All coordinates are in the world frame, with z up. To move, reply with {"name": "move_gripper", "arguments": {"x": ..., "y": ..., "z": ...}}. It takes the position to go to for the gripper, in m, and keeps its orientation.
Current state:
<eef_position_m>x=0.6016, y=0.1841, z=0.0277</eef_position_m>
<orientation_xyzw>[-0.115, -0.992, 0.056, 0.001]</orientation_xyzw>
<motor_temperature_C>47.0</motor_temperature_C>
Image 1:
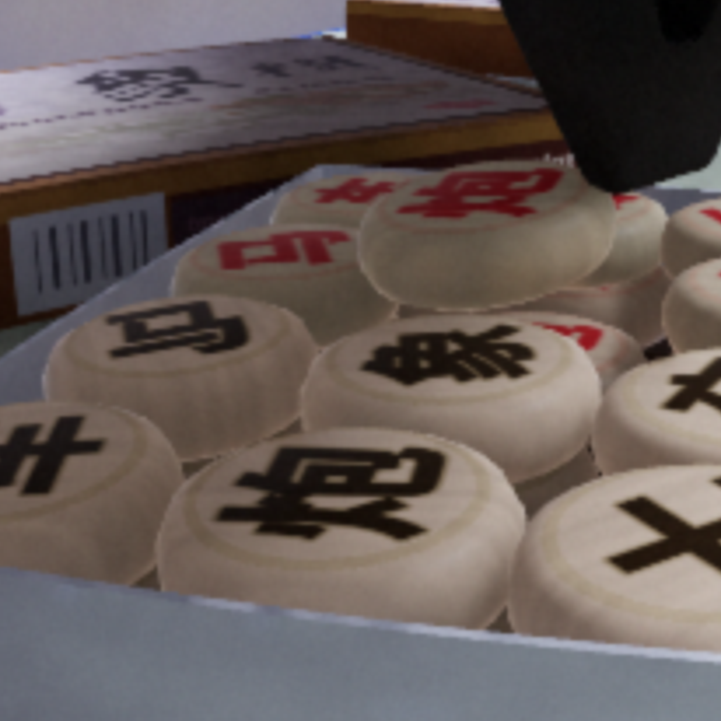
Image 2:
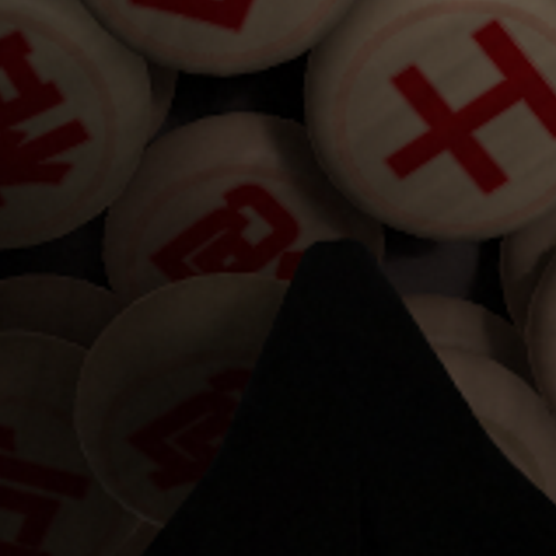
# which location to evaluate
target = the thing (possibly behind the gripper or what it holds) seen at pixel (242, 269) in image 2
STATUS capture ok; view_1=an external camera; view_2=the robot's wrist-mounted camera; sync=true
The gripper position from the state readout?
x=0.6016, y=0.1841, z=0.0277
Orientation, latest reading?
[-0.115, -0.992, 0.056, 0.001]
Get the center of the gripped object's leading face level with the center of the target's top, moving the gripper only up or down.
{"name": "move_gripper", "arguments": {"x": 0.6016, "y": 0.1841, "z": 0.0189}}
